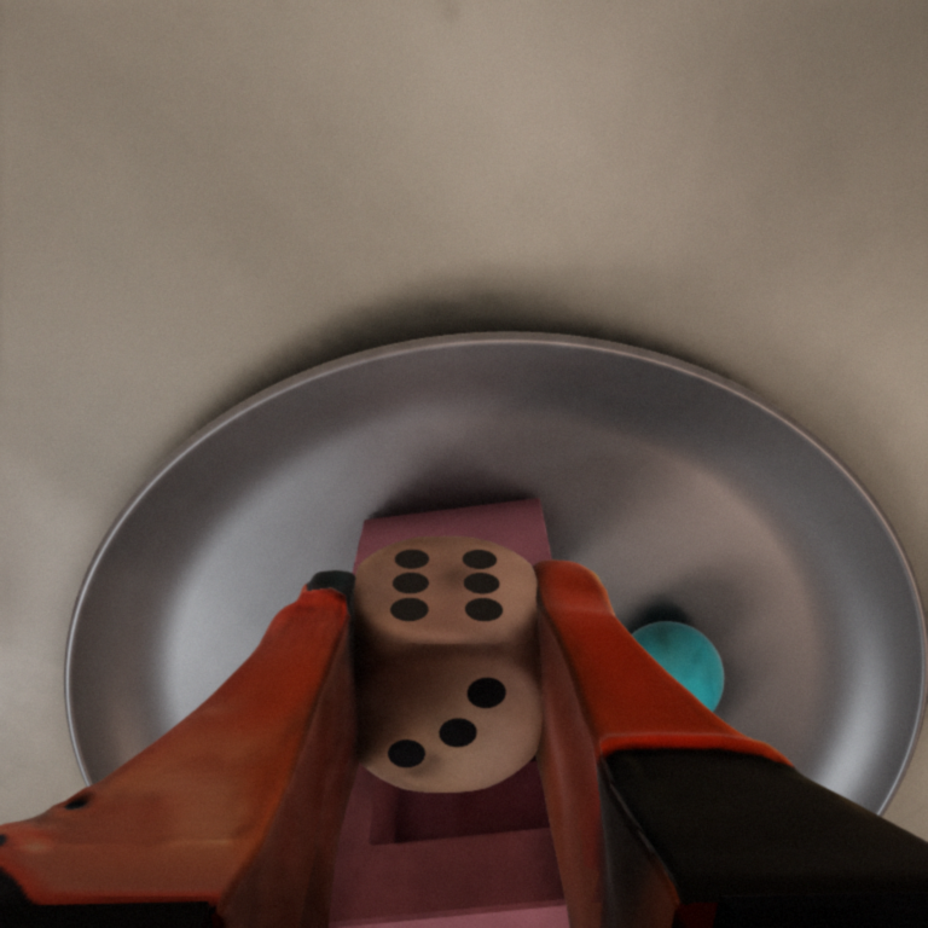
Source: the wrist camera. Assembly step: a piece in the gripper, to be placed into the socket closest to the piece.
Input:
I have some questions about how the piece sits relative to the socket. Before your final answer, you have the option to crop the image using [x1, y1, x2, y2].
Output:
[190, 498, 620, 928]
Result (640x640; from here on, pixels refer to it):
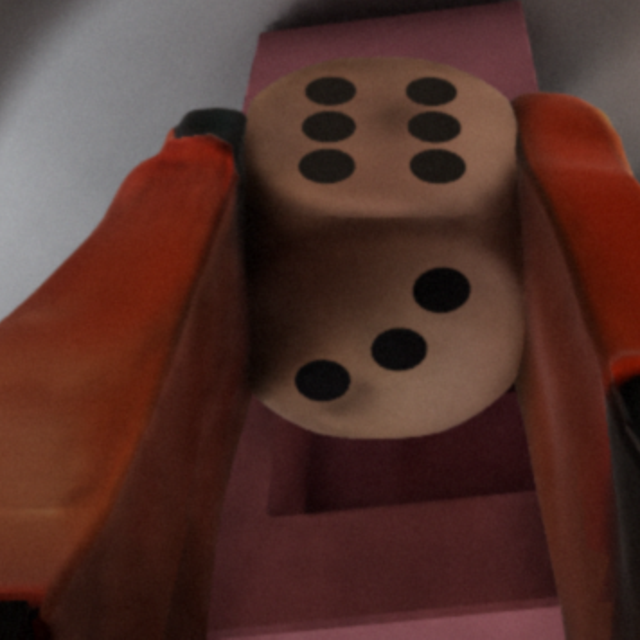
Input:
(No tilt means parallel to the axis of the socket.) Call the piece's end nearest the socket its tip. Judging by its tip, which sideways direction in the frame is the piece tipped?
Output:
Left
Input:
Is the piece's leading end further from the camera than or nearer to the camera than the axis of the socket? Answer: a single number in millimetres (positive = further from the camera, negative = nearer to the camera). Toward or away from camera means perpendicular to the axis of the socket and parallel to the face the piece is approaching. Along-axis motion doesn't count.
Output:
-3
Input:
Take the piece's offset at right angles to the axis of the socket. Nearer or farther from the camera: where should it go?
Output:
farther
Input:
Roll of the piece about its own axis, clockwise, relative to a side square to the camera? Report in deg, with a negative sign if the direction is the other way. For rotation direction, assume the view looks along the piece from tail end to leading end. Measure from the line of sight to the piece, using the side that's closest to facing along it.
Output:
-1
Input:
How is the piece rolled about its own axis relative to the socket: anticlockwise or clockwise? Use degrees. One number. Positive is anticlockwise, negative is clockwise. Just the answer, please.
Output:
1
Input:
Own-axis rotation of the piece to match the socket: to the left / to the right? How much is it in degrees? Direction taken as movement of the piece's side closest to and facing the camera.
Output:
1 degree left
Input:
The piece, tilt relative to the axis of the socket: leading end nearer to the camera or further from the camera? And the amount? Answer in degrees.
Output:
3 degrees further
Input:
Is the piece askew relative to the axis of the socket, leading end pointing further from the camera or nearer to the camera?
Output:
Further
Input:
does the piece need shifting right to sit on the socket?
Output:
yes
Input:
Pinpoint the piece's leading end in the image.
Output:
(377, 340)
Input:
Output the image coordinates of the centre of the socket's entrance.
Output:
(407, 393)
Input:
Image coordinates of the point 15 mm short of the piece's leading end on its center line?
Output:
(379, 234)
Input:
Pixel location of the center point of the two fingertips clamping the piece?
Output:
(380, 175)
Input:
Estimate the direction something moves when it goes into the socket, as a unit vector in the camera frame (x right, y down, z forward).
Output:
[0.14, 0.90, 0.42]
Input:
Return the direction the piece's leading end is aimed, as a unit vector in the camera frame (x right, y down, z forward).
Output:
[-0.03, 0.89, 0.45]
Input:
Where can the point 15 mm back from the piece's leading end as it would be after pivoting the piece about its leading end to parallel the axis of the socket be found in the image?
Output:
(355, 231)
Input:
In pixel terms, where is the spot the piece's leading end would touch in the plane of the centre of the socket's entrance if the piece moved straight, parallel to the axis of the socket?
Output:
(392, 415)
